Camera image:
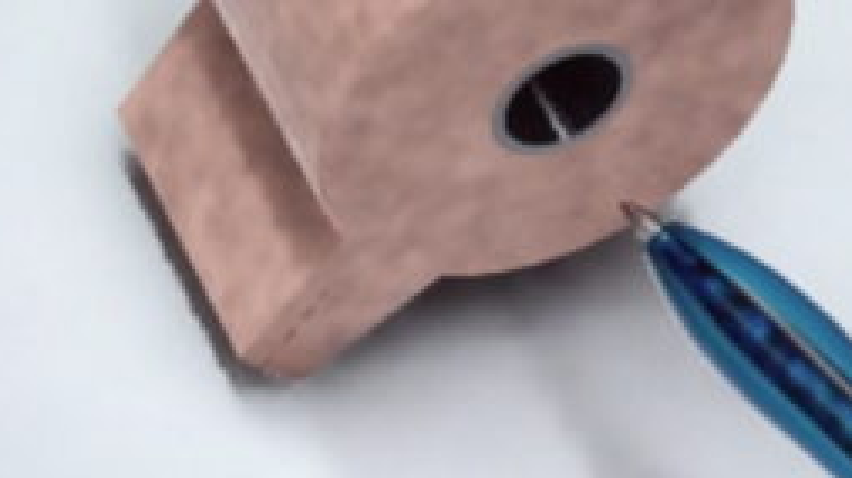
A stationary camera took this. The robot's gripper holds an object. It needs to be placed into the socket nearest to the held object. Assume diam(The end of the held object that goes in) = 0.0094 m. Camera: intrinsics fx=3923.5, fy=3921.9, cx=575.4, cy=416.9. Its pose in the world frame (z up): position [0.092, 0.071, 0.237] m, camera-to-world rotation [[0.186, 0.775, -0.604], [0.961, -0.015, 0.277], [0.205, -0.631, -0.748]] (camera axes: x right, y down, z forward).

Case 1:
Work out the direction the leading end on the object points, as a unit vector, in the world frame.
[-0.89, -0.45, -0.09]

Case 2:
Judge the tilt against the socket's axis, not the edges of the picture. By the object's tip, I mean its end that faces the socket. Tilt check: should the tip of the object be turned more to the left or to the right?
right

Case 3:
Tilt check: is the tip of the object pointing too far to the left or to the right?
left

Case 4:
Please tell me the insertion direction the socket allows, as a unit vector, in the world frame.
[-0.97, -0.24, 0.00]

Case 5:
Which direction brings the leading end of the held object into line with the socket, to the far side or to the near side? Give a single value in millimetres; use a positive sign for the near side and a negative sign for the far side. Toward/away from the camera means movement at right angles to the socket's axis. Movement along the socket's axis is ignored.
0.3
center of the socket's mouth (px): (562, 99)
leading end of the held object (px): (621, 201)
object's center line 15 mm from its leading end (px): (737, 312)
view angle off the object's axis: 60 deg
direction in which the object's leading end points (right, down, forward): [-0.62, -0.62, 0.48]
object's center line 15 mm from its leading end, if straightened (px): (699, 335)
